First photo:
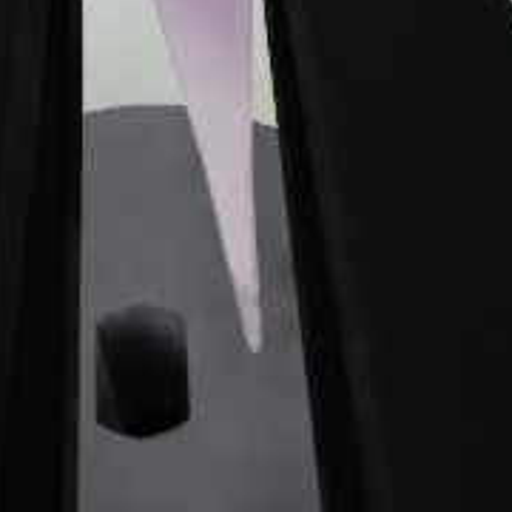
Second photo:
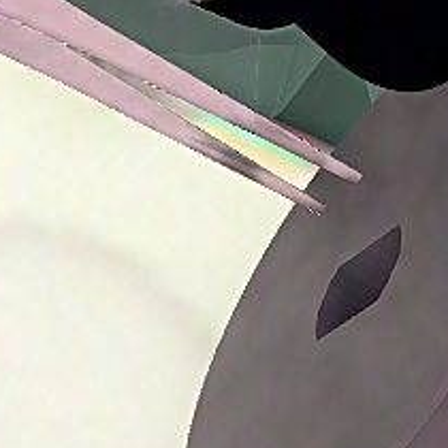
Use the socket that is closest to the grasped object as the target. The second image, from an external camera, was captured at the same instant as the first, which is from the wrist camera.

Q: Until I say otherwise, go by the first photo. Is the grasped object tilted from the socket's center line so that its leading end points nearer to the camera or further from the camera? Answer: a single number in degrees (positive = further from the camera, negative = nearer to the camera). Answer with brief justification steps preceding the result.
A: If it were straight, the grasped object would be seen about 26° from end-on
It's seen about 30° from end-on
Its back end leans 30 - 26 = 4° further from the camera, so its leading end points nearer to the camera
So: -4
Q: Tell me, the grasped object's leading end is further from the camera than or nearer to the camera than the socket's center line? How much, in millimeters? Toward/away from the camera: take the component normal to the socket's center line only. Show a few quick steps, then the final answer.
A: The first photo: leading end at (252, 314), socket at (141, 370)
The second photo: leading end at (340, 194), socket at (358, 283)
Let g be the gap along the axis, d the offset away from the first photo's camera, and s the offset to the right in the first photo
s ≈ 8.7 mm
In the first photo it looks 1.8 mm out along the axis: 0.43 g + 0.9 d - 0.05 s = 1.8
In the second photo it looks 4.4 mm out along the axis: 0.94 g + 0.24 d + 0.25 s = 4.4
Solving: g = 2.0 mm, d = 1.5 mm
So: further, 1.5 mm
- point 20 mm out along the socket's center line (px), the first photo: (108, 237)
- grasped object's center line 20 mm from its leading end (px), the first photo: (229, 157)
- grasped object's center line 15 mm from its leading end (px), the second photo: (162, 97)
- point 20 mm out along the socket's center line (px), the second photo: (119, 141)
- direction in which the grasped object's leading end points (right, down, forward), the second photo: [0.88, 0.44, 0.19]
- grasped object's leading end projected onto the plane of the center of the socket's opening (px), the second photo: (362, 208)
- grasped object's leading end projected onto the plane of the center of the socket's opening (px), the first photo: (254, 326)
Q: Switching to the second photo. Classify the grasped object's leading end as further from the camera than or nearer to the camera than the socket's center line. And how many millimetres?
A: further, 7.5 mm
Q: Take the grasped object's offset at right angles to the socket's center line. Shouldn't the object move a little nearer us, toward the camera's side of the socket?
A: Yes
